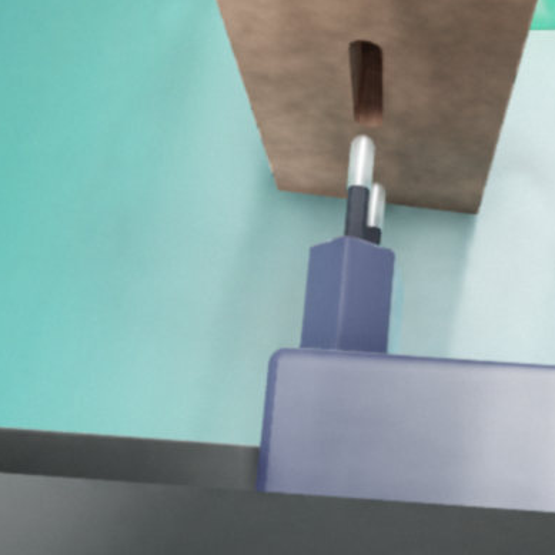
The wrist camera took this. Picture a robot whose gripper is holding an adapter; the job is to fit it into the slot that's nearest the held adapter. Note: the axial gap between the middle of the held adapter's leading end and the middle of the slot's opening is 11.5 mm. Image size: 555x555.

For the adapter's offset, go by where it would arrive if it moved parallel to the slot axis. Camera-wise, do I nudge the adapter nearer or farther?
nearer

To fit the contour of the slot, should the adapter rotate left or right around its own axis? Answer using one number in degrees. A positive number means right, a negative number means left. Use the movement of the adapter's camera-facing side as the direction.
5

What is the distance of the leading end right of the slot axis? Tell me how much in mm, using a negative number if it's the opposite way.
2.2

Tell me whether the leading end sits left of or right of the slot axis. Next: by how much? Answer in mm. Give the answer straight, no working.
Right, 2.2 mm

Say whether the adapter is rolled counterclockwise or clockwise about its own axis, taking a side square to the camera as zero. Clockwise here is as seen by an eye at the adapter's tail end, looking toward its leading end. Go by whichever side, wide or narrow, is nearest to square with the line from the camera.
Counterclockwise

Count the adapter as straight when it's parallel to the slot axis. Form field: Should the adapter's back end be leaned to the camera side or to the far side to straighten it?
The back end should be leaned 5° to the camera side.

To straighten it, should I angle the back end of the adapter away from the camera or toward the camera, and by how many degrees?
Toward the camera, 5 degrees
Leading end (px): (370, 161)
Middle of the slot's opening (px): (367, 87)
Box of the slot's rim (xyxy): [348, 40, 383, 126]
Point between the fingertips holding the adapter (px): (470, 493)
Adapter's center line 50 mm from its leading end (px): (345, 446)
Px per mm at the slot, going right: 5.9
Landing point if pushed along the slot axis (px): (377, 103)
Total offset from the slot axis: 4.6 mm
